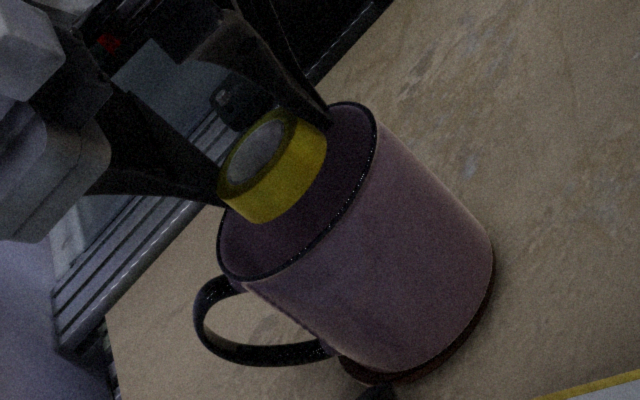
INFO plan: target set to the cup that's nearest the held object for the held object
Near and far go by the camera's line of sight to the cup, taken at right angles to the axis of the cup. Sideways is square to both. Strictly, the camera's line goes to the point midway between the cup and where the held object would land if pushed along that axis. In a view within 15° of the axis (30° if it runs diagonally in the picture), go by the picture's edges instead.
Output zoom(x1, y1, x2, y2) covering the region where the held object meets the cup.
zoom(160, 60, 470, 370)
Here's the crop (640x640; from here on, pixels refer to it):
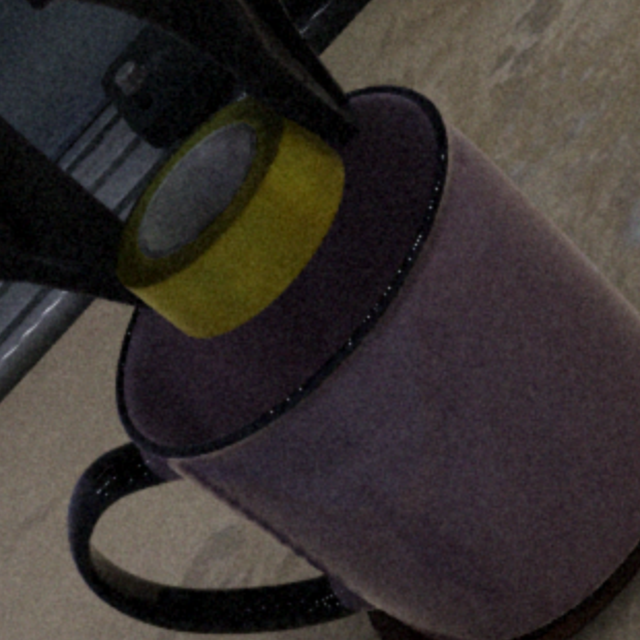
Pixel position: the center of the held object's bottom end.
[258, 241]
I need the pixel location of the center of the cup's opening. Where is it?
[275, 265]
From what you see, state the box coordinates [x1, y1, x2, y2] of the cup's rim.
[126, 97, 437, 446]
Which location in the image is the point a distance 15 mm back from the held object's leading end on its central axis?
[205, 197]
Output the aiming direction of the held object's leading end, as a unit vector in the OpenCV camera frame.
[0.68, 0.57, 0.46]
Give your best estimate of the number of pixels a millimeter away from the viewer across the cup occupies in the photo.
2.3
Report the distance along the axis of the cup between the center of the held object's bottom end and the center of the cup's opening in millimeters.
4.7 mm
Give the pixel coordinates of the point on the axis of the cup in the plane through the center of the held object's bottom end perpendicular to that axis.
[258, 252]
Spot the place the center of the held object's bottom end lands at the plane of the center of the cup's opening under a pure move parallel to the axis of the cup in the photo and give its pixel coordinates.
[274, 254]
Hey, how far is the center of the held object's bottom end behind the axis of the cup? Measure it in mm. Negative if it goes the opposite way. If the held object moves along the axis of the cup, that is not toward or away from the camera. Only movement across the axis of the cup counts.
3.1
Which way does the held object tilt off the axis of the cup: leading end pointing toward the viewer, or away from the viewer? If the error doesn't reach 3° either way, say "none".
none
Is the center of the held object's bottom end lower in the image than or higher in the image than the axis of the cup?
Higher
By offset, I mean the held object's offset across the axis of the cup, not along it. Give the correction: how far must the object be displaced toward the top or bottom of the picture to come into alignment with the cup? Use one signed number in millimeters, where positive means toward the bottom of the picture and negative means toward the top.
+1.6 mm
